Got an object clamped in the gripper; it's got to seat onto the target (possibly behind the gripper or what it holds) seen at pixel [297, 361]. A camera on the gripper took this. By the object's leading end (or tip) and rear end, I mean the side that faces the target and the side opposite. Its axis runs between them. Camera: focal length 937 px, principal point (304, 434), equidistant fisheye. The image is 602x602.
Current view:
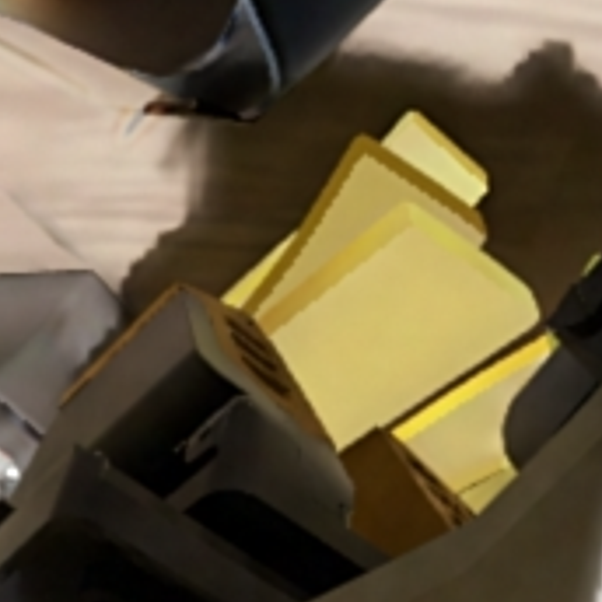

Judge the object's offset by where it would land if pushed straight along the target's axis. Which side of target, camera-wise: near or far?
Near.
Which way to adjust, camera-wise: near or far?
Far.
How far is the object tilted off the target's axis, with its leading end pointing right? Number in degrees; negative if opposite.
0.0
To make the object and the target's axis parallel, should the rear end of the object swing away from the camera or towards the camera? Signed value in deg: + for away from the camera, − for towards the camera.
-0.9
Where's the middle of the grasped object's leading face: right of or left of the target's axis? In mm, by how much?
0.3 mm right
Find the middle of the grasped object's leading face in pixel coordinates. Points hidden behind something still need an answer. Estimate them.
(296, 375)
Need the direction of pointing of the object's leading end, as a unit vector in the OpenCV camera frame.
[0.11, -0.67, 0.74]
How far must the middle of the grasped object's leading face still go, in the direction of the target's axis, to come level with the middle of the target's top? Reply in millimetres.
8.4 mm
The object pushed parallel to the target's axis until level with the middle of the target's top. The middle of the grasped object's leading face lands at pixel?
(300, 351)
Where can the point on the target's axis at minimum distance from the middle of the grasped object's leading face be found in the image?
(293, 385)
